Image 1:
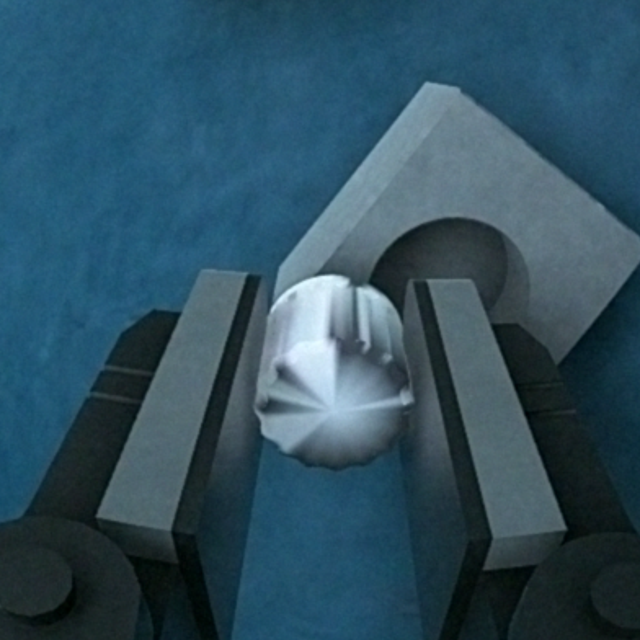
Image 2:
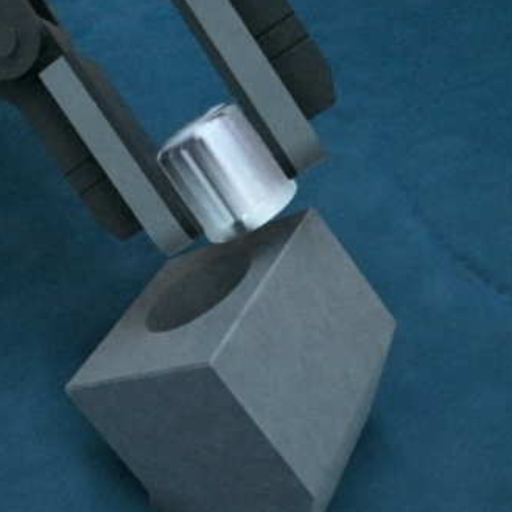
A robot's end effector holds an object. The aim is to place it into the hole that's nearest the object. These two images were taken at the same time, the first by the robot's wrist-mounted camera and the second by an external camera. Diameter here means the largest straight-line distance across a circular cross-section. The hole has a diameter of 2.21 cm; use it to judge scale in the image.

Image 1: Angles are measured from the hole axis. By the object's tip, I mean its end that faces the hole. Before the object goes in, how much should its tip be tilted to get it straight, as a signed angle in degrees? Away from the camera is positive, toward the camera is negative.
-2°
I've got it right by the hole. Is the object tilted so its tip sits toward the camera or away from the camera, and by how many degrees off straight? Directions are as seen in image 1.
Tip away from the camera, 2°
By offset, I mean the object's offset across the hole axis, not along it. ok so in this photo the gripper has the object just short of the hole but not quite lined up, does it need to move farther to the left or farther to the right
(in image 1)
farther to the right
